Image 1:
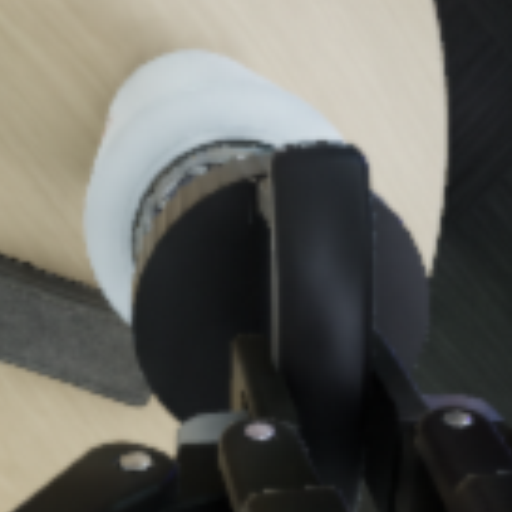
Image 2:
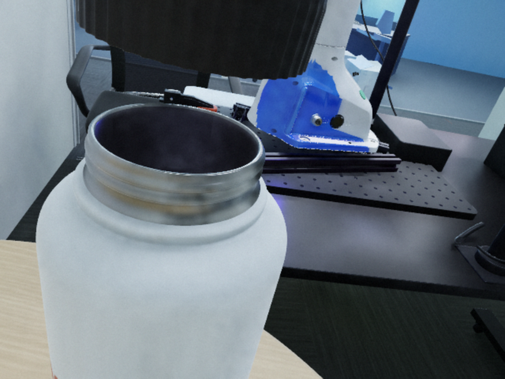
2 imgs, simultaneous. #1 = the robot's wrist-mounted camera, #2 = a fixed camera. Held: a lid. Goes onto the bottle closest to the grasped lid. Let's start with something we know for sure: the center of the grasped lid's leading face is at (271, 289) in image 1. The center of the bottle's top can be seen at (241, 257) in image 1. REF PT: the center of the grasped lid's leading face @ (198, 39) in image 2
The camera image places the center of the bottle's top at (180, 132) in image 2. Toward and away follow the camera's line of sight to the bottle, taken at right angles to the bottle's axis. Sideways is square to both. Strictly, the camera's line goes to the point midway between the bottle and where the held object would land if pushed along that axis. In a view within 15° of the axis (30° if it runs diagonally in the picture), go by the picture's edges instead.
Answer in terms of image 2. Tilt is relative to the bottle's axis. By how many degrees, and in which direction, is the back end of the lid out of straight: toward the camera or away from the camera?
2°, toward the camera
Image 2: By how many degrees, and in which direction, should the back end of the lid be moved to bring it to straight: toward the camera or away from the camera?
2°, away from the camera
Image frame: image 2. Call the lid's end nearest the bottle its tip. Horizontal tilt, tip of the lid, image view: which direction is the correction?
Right
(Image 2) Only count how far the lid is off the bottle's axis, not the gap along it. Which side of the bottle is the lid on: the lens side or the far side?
the far side
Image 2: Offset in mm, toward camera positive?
-3.3 mm
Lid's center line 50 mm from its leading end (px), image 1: (309, 383)
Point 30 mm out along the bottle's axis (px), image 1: (254, 292)
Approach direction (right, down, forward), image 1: [0.05, -0.30, 0.95]
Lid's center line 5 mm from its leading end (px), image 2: (201, 22)
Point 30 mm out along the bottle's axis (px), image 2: (190, 39)
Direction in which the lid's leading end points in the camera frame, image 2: [-0.23, 0.83, 0.51]
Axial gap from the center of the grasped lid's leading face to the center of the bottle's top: 29.8 mm
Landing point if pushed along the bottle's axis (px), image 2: (188, 130)
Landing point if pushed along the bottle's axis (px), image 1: (256, 255)
